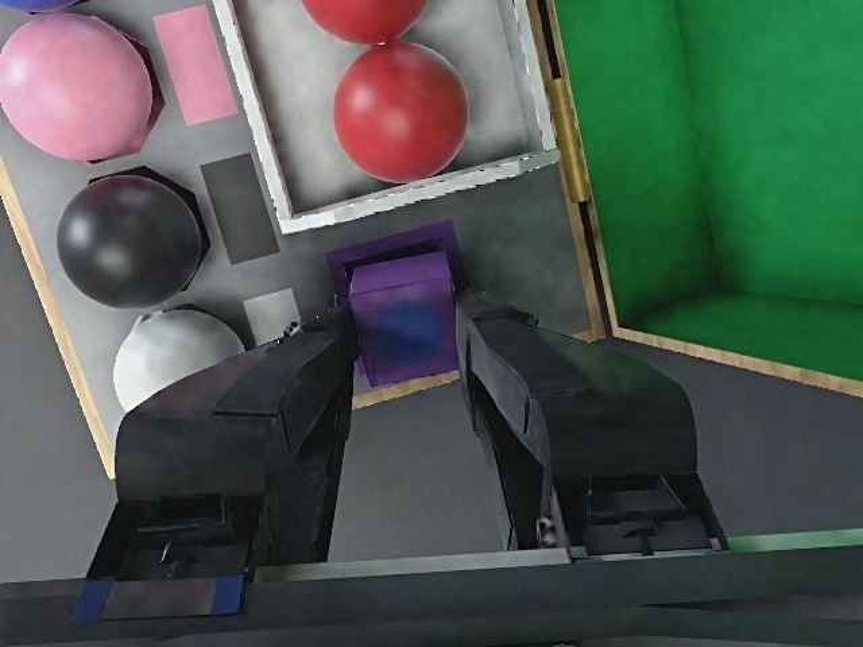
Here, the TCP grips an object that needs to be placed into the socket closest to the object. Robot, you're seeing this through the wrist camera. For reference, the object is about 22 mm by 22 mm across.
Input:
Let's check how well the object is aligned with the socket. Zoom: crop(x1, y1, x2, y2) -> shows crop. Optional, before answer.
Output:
crop(310, 200, 510, 400)
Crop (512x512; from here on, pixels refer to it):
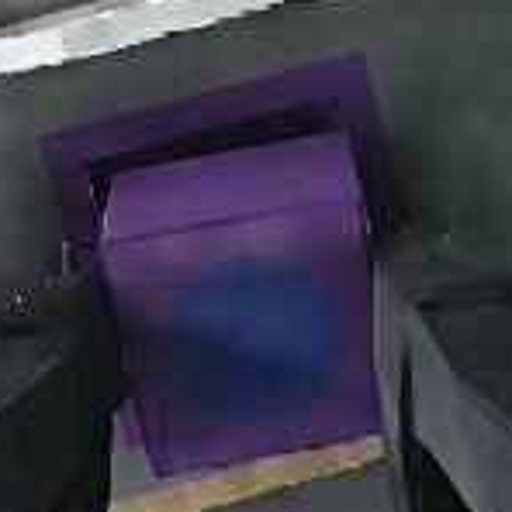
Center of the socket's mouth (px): (243, 253)
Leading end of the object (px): (250, 260)
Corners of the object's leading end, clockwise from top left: (111, 171), (345, 128), (385, 346), (160, 387)
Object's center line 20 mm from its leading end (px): (253, 333)
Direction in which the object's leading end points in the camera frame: [-0.04, -0.34, 0.94]
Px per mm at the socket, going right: 10.3

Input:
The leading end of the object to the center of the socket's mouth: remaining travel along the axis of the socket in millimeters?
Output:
Hard to tell when looking along the axis: about 0 to 18 mm. A side view would settle it.
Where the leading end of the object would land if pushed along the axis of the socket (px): (245, 252)

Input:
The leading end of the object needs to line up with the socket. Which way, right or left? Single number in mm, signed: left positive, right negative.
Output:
0.2

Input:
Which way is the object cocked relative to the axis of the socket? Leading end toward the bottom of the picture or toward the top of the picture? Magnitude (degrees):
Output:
Up, 8.1 degrees

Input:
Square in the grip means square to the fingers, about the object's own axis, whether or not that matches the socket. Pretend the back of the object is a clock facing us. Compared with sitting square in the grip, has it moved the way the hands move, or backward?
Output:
It has moved backward, 7.9°.

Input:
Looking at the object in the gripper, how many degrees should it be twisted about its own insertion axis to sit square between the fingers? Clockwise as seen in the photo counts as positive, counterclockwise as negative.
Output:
7.9°

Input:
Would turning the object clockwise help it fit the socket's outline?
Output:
No.
